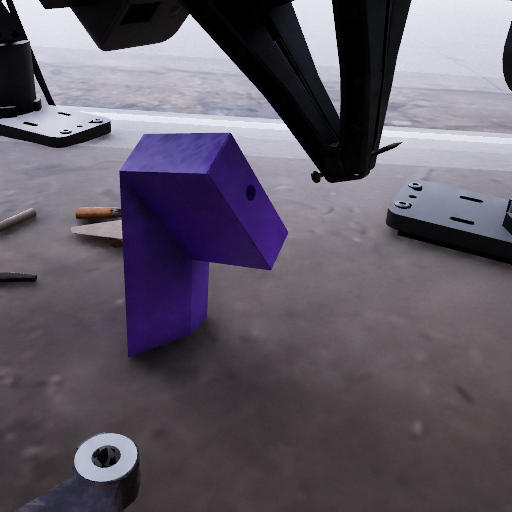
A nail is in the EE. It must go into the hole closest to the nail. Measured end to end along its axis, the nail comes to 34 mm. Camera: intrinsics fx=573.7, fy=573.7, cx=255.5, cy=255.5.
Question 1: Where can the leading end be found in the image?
[315, 177]

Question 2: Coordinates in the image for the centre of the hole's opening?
[251, 192]

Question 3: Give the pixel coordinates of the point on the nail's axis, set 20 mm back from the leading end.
[364, 157]

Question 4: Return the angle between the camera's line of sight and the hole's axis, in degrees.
56.2

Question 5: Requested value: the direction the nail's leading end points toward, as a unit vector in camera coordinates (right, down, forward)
[-0.69, 0.21, 0.70]

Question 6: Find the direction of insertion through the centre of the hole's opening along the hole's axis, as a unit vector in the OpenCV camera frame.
[-0.84, -0.10, 0.54]

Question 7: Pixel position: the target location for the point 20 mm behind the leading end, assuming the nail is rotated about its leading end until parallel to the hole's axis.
[371, 179]

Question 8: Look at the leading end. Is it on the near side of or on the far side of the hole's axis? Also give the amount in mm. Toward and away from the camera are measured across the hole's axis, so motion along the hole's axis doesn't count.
4.9 mm to the far side

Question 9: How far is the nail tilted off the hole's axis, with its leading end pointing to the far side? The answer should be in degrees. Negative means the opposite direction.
11.2

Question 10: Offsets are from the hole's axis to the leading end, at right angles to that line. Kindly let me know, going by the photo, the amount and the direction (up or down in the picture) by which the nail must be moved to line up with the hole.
Down, 6.1 mm

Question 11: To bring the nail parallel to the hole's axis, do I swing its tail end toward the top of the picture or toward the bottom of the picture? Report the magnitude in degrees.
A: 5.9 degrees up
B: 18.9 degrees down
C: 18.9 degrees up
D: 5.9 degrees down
B

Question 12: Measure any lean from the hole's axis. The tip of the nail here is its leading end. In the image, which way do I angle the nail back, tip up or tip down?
Tip up
